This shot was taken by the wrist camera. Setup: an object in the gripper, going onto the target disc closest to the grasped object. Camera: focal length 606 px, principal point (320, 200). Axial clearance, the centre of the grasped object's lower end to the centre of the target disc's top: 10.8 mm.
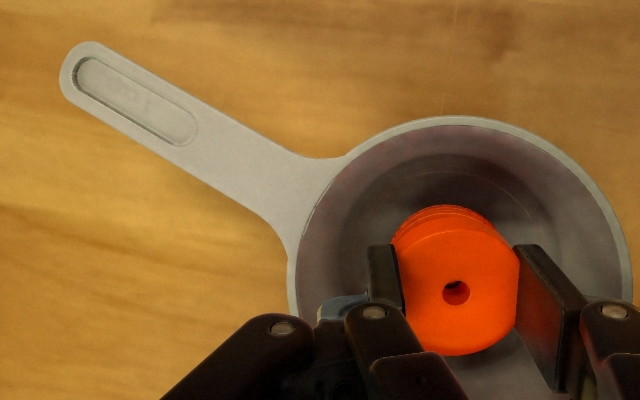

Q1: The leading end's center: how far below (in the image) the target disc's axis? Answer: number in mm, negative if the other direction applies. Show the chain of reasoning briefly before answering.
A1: Leading end at (449, 278), target disc at (447, 273)
Gap along the axis ≈ 10.8 mm
Pushed straight on, it lands at (448, 273)
Its miss has a component of 0.1 px up in the image
Scale that way ≈ 3.36 px/mm
Offset = 0.1 / 3.36 = 0.0 mm
Final answer: 0.0
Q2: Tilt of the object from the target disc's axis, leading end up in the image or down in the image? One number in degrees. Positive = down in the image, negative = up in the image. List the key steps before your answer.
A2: Leading end at (449, 278)
10 mm back along its center line: (455, 295)
If it were straight, that would be at (450, 284)
The difference has a component of 11.7 px down in the image
At about 3.79 px/mm, that's 11.7 / 3.79 = 3.1 mm
Its rear end leans asin(3.1 / 10) = 18° that way, so its leading end points up in the image
Final answer: -18
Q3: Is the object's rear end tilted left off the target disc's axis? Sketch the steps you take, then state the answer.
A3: Leading end at (449, 278)
10 mm back along its center line: (455, 295)
If it were straight, that would be at (450, 284)
The difference has a component of 5.2 px right
At about 3.89 px/mm, that's 5.2 / 3.89 = 1.3 mm
Its rear end leans asin(1.3 / 10) = 7° that way, so its leading end points left
Final answer: no
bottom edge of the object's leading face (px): (445, 337)
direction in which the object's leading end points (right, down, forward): [0.04, -0.32, 0.95]
